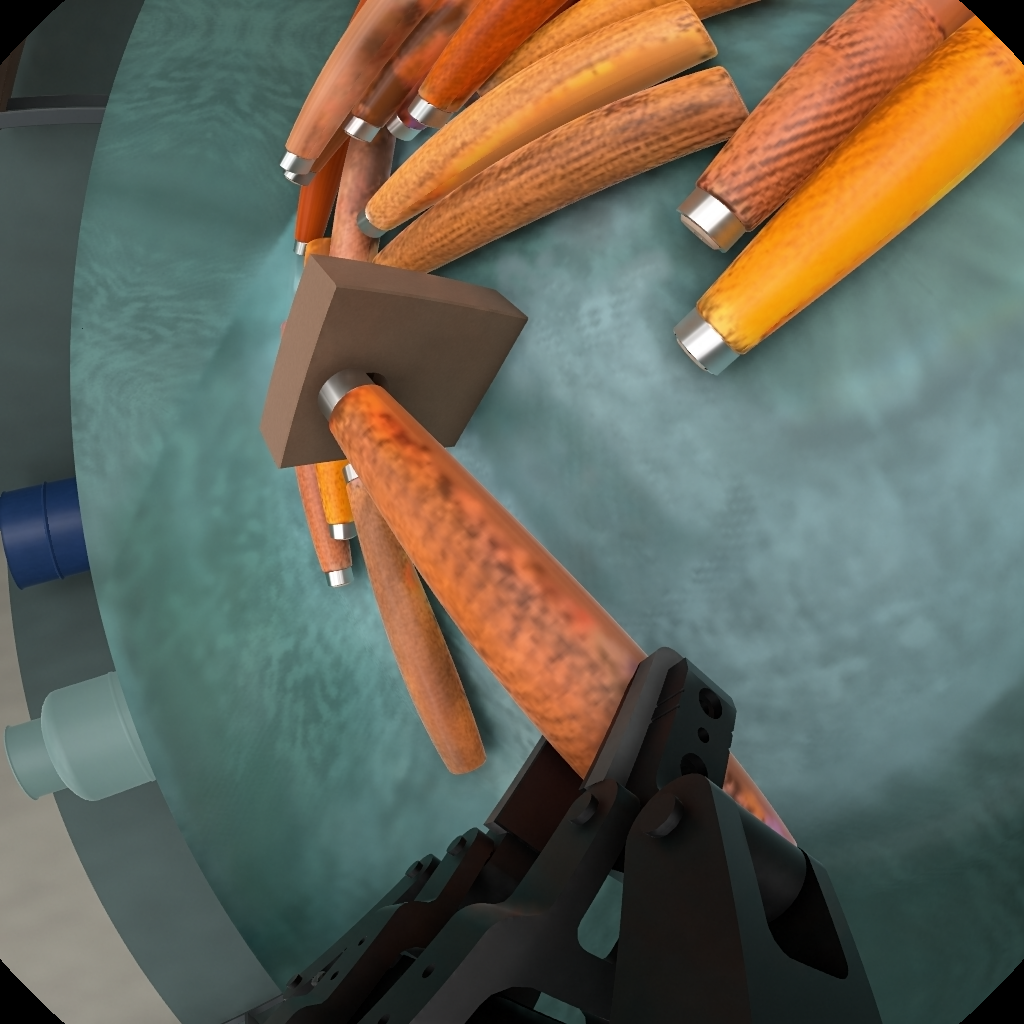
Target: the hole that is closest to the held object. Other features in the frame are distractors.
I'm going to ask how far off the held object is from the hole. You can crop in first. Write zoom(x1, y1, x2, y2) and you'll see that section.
zoom(170, 280, 470, 580)
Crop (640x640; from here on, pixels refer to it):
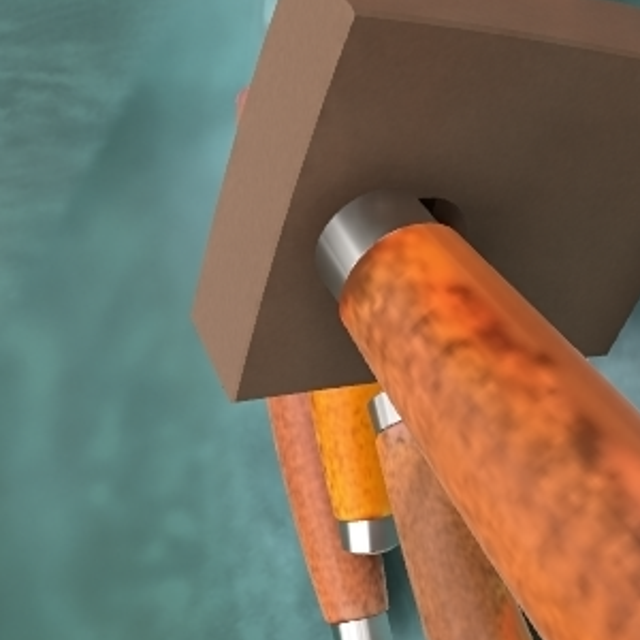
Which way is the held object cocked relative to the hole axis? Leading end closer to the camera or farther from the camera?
Closer
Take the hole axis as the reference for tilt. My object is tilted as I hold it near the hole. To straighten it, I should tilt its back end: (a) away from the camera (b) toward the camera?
b
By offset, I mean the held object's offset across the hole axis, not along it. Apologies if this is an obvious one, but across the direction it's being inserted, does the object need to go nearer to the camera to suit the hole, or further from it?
further
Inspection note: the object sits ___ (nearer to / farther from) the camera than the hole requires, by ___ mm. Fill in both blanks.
Nearer to, 10.9 mm
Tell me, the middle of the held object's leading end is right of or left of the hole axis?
Left
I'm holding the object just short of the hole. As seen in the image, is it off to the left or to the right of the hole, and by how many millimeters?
To the left, 3.9 mm
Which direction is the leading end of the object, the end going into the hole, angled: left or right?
left
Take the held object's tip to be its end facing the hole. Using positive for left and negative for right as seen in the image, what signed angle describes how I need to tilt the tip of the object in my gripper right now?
-3°
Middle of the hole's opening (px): (410, 250)
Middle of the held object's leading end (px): (364, 232)
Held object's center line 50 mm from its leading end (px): (566, 486)
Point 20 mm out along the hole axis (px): (471, 336)
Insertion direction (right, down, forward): [-0.60, -0.73, 0.33]
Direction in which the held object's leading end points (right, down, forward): [-0.64, -0.72, 0.28]
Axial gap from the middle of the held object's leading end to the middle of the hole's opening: 1.8 mm
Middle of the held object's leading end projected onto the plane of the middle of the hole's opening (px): (360, 225)
